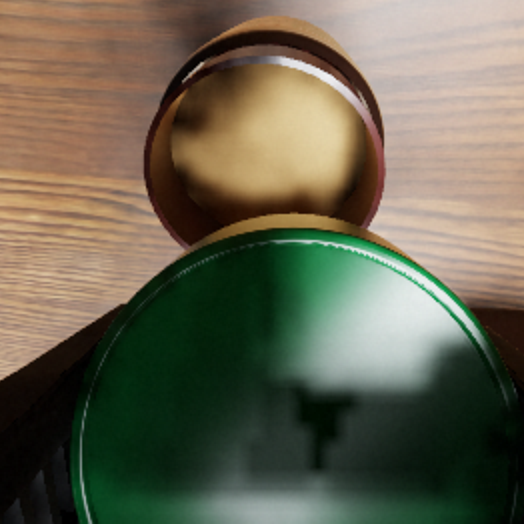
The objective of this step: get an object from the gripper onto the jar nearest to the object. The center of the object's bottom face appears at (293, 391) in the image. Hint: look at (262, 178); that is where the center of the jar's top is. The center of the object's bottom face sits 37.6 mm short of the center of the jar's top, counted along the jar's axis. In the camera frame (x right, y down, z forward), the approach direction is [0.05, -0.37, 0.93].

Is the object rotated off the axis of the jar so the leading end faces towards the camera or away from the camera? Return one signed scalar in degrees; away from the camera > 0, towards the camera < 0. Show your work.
If it were straight, the object would be seen about 49° from end-on
It's seen about 25° from end-on
Its back end leans 49 - 25 = 24° towards the camera, so its leading end points away from the camera
So: +24
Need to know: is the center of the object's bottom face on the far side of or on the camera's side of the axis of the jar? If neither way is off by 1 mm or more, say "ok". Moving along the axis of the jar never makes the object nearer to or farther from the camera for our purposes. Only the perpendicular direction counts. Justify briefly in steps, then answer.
Leading end at (293, 391), jar at (262, 178)
Gap along the axis ≈ 37.6 mm
Pushed straight on, it lands at (295, 273)
Its miss has a component of 91.9 px away from the camera
Scale that way ≈ 3.43 px/mm
Offset = 91.9 / 3.43 = 26.8 mm
So: far side
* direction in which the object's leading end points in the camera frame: [0.04, 0.03, 1.00]
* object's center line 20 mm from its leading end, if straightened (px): (292, 505)
